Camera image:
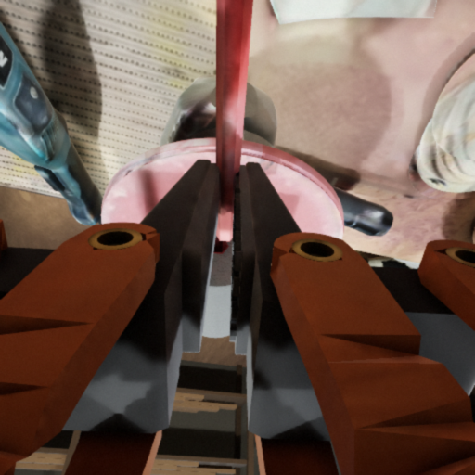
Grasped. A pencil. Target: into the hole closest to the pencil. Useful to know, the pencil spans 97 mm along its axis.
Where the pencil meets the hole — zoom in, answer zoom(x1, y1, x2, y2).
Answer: zoom(170, 170, 290, 290)
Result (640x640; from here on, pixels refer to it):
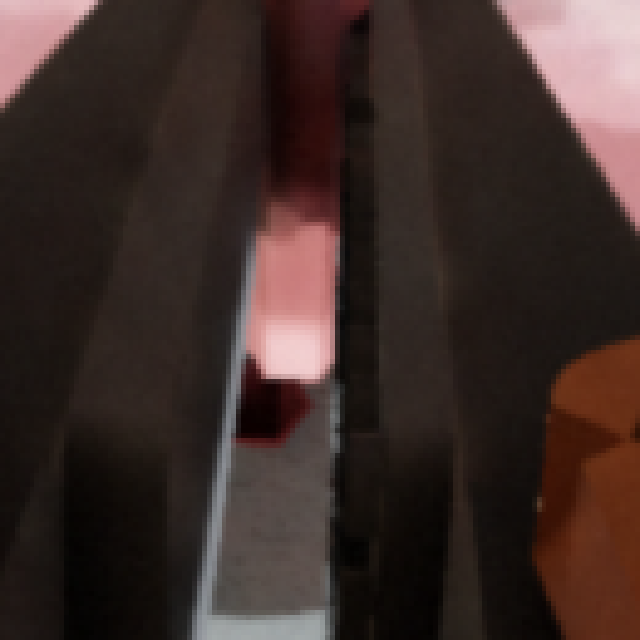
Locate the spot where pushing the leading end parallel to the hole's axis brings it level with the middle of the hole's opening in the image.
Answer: (289, 441)
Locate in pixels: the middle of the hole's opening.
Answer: (251, 401)
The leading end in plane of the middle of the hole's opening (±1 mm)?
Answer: no
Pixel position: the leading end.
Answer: (294, 343)
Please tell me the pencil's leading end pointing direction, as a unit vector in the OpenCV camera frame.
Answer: [-0.05, 0.61, 0.79]
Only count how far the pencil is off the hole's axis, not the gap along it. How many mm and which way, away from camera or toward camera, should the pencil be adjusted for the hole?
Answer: 3.8 mm away from the camera.
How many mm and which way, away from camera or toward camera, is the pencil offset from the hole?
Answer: 3.8 mm toward the camera.
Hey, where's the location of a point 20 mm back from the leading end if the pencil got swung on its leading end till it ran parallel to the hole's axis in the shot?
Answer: (303, 150)
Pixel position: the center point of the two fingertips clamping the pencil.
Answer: (301, 139)
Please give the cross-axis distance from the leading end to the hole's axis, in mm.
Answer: 4.9 mm
